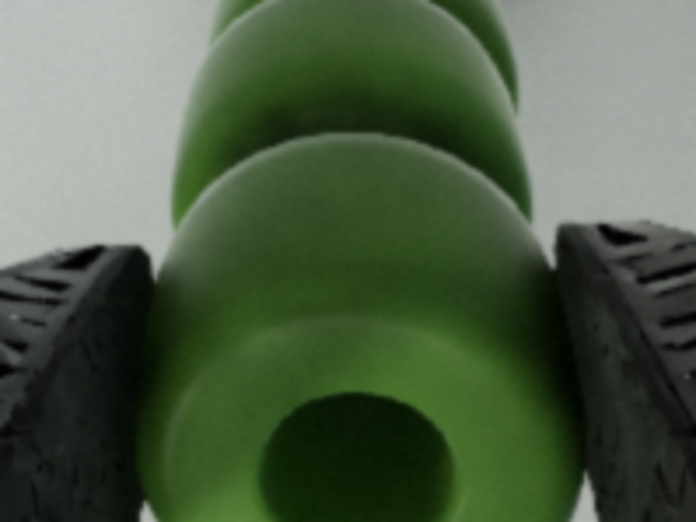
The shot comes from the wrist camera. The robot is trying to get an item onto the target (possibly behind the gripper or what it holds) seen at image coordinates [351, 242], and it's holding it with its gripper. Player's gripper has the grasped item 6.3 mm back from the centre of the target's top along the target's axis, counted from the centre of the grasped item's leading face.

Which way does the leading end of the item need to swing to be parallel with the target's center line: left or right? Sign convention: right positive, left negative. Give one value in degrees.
-1
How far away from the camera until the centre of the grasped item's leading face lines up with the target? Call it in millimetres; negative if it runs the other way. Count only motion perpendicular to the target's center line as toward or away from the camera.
0
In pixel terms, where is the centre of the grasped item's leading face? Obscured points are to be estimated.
(354, 289)
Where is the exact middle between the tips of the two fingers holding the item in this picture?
(352, 287)
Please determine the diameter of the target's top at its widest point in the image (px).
352 px
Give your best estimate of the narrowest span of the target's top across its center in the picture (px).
302 px
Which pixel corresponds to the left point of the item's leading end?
(168, 292)
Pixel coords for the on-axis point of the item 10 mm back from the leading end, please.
(356, 380)
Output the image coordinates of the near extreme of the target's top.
(344, 84)
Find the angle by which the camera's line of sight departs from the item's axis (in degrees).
34 degrees
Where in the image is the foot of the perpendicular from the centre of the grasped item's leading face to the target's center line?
(354, 292)
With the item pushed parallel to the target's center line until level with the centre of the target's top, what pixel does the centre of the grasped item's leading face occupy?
(352, 239)
